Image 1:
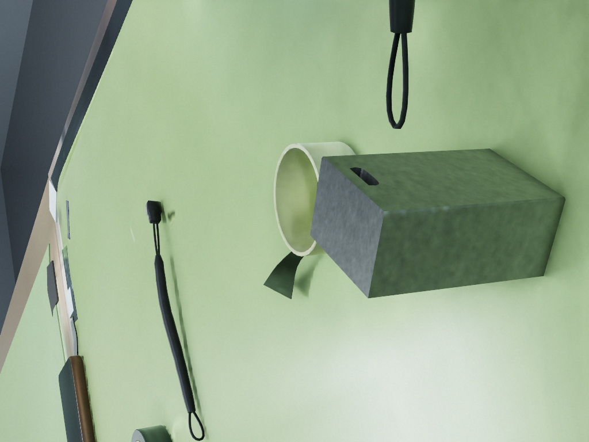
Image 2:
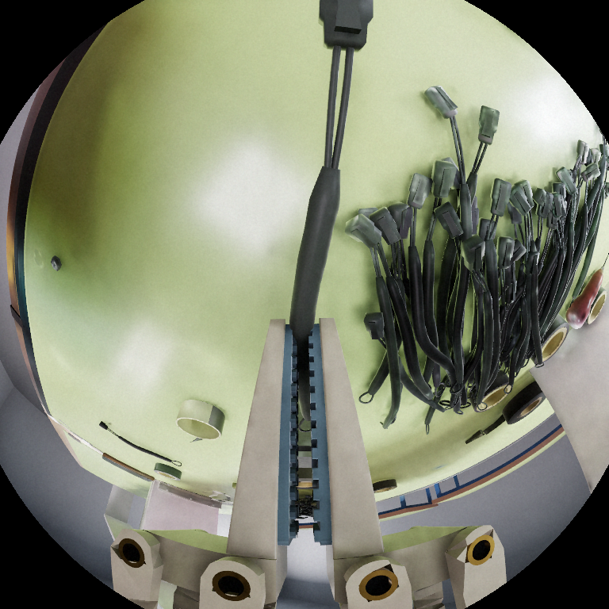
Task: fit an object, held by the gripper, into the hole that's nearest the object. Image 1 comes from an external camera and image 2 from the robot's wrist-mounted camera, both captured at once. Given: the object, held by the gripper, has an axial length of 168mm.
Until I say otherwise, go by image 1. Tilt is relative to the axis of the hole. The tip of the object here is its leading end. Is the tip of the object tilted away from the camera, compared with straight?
Yes
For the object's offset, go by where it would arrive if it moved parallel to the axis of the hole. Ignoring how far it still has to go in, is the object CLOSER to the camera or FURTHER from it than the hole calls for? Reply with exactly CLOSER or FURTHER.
FURTHER
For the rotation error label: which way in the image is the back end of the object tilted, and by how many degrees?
Left, 6°
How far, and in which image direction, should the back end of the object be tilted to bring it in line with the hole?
6° to the right
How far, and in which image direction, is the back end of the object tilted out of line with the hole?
6° to the left
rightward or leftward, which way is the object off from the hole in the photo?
rightward
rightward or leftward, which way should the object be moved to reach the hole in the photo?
leftward
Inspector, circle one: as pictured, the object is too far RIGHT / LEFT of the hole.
Right
